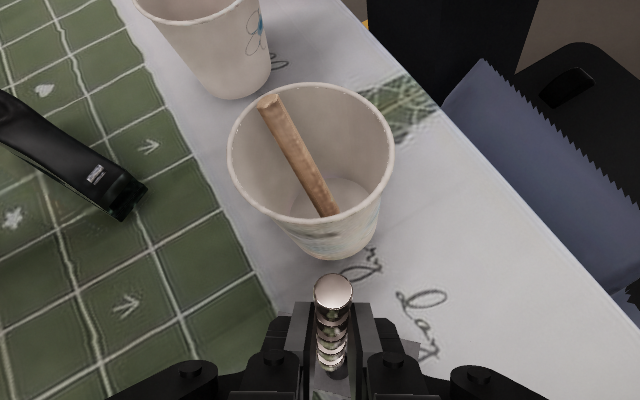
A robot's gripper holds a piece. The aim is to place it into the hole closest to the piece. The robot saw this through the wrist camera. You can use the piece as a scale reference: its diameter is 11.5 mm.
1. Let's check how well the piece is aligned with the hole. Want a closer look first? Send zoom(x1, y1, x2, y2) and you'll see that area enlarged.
zoom(280, 300, 380, 400)
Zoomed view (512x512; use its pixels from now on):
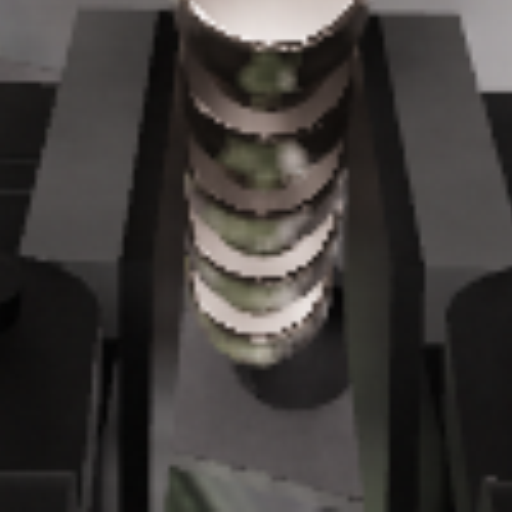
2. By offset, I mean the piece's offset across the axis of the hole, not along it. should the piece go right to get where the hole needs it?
yes
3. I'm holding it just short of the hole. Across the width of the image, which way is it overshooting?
To the left.
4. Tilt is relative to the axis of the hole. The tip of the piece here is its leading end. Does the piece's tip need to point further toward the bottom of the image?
No
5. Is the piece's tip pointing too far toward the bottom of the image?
Yes
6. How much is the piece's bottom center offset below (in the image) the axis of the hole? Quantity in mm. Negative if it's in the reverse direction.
0
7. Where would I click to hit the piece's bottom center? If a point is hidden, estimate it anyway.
(257, 318)
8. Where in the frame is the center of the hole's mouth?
(295, 331)
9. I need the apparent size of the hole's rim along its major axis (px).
157 px
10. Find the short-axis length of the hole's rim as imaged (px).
148 px
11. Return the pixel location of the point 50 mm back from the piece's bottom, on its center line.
(265, 122)
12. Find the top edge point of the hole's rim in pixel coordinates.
(294, 253)
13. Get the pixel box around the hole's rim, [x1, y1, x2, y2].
[222, 254, 370, 410]
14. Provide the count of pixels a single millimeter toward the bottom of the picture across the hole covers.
12.0
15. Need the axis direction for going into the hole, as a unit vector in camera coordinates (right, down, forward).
[0.14, 0.43, 0.89]
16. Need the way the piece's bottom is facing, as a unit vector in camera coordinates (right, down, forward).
[0.01, 0.55, 0.84]
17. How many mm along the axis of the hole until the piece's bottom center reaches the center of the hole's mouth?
Can't tell exactly from nearly end-on: about 3 to 26 mm. A side view would help.
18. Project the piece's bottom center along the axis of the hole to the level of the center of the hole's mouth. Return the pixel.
(272, 333)
